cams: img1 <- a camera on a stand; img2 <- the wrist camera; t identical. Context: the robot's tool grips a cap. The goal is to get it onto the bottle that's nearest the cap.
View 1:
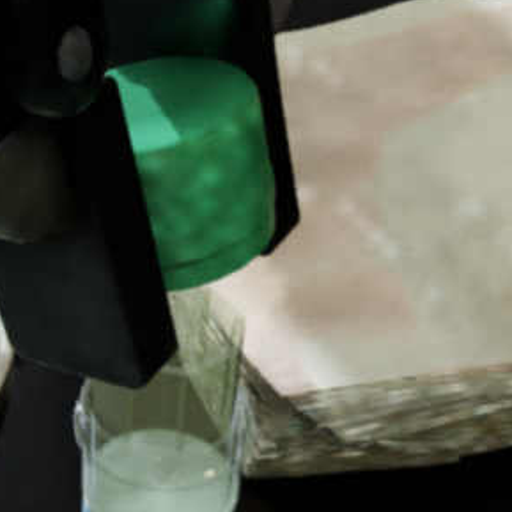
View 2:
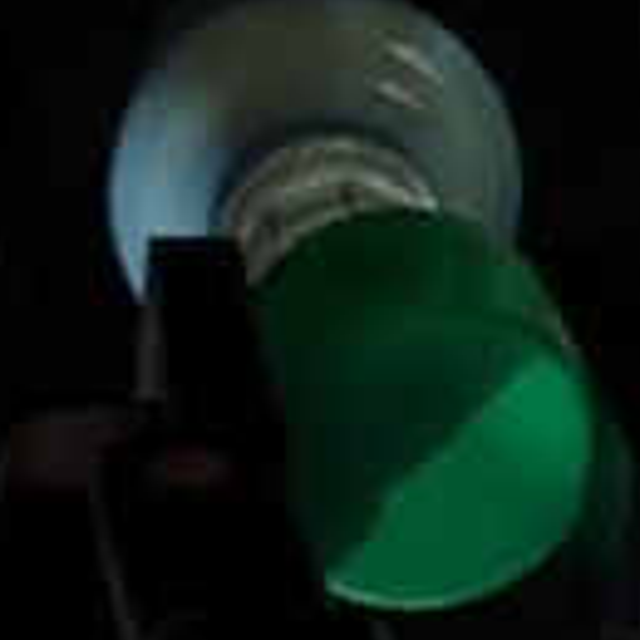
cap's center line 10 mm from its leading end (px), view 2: [408, 412]
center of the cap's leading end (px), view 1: [174, 233]
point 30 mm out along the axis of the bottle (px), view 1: [181, 128]
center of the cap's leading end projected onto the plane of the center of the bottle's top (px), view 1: [168, 334]
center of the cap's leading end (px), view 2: [387, 355]
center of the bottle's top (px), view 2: [348, 321]
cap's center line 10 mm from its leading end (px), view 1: [160, 164]
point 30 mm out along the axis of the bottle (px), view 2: [374, 412]
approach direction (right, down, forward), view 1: [0.00, 0.79, 0.62]
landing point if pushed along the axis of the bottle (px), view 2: [371, 310]

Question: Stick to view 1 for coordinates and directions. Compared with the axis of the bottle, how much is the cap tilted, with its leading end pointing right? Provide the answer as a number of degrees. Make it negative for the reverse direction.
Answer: 12.4

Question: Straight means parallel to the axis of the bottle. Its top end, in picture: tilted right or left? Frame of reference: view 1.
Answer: left
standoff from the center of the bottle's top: 16.3 mm
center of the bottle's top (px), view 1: [169, 324]

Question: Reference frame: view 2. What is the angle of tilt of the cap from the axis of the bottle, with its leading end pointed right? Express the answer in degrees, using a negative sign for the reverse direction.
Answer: -5.2

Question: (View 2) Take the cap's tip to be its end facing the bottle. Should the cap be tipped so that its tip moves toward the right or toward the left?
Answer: Its tip should move toward the right.
